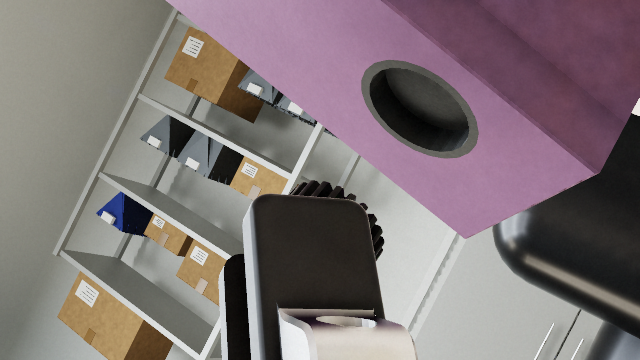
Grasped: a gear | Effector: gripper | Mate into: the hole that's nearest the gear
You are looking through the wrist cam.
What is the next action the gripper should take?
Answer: Swing the gear's tail end 13 deg away from the viewer, pivoting on its leading end. Then push it straight in.

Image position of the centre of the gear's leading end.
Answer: (336, 222)

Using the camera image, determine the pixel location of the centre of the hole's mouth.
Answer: (417, 111)

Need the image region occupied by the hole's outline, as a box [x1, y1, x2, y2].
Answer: [369, 68, 469, 151]

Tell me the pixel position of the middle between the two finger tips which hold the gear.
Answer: (289, 236)

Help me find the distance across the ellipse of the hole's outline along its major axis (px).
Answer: 113 px

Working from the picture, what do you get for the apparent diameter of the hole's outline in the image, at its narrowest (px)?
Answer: 64 px

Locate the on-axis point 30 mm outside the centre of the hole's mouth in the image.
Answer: (344, 212)

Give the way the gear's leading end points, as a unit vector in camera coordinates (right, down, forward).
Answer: [0.50, -0.61, 0.62]

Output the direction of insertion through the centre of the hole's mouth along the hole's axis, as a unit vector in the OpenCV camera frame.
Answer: [0.55, -0.72, 0.43]

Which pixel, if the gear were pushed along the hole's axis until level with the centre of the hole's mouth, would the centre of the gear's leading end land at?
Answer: (416, 111)
